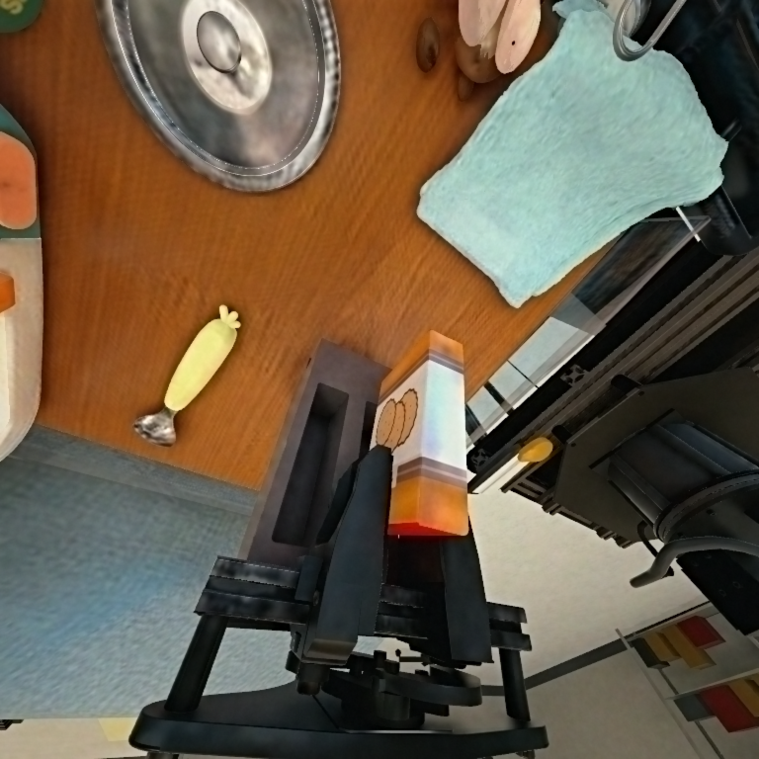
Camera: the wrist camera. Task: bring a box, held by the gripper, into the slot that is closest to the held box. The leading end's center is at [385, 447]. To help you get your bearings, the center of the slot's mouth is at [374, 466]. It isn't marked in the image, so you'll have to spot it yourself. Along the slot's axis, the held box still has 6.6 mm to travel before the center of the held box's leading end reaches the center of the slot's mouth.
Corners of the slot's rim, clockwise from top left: [366, 400], [393, 410], [387, 561], [346, 554]
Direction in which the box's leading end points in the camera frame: [-0.41, 0.46, 0.78]
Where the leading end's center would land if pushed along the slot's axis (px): [379, 452]
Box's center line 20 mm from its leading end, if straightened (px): [409, 429]
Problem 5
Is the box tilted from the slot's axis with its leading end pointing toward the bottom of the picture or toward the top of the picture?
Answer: Up
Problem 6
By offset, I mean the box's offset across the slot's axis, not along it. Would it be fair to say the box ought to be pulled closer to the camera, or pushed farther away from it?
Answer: pulled
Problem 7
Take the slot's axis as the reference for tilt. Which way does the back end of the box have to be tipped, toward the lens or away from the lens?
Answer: Away from the lens
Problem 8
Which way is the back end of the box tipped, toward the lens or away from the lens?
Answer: Toward the lens
